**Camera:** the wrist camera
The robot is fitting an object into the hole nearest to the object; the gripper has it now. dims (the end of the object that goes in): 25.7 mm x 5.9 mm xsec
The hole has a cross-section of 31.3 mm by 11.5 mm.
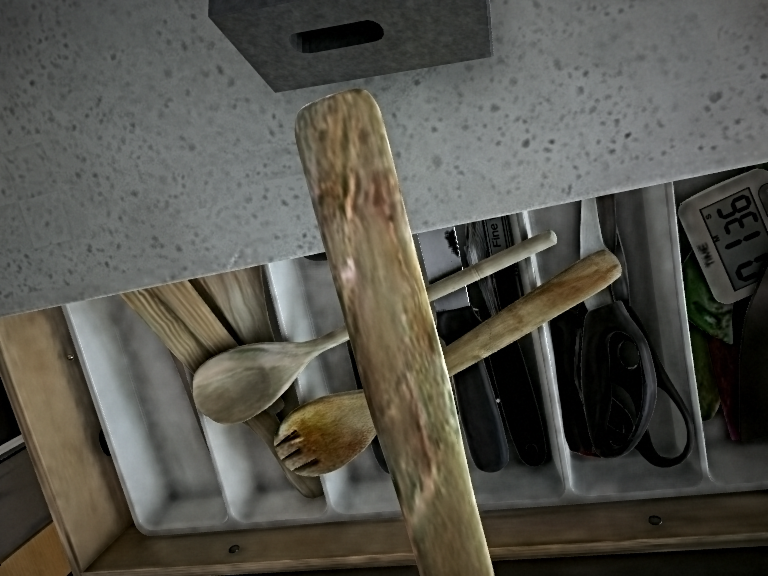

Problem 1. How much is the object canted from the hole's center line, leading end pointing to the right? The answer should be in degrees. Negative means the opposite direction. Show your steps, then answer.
Leading end at (329, 95)
50 mm back along its center line: (376, 267)
If it were straight, that would be at (332, 271)
The difference has a component of 45.2 px to the right
At about 3.67 px/mm, that's 45.2 / 3.67 = 12.3 mm
Its rear end leans asin(12.3 / 50) = 14° that way, so its leading end points to the left
=> -14

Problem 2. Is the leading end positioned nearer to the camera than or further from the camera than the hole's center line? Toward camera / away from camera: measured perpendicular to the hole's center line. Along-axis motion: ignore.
nearer

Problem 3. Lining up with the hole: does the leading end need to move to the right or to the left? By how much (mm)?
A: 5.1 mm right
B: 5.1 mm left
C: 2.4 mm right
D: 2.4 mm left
C

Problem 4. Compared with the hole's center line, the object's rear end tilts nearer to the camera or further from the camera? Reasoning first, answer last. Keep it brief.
If it were straight, the object would be seen about 61° from end-on
It's seen about 69° from end-on
Its rear end leans 69 - 61 = 8° further from the camera, so its leading end points nearer to the camera
=> further
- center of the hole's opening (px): (336, 37)
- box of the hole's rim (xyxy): [288, 20, 383, 53]
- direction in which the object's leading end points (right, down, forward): [-0.26, -0.96, 0.01]
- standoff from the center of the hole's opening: 30.9 mm
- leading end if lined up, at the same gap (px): (338, 127)
